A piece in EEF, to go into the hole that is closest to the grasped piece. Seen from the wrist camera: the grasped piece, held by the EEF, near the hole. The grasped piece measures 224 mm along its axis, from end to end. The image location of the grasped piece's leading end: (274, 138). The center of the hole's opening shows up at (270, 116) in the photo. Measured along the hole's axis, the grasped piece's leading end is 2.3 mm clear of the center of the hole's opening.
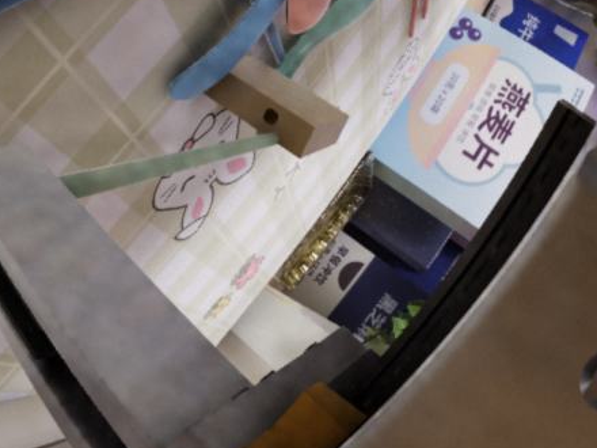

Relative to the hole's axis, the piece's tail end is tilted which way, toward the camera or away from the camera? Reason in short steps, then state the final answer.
If it were straight, the piece would be seen about 30° from end-on
It's seen about 34° from end-on
Its tail end leans 34 - 30 = 4° away from the camera, so its leading end points toward the camera
=> Away
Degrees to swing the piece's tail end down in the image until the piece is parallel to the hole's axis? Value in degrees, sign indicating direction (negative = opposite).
2
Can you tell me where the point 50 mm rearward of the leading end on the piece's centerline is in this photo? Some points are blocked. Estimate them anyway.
(194, 158)
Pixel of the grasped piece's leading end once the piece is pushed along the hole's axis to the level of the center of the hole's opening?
(276, 137)
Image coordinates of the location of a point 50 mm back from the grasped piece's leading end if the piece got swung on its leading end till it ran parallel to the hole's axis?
(201, 161)
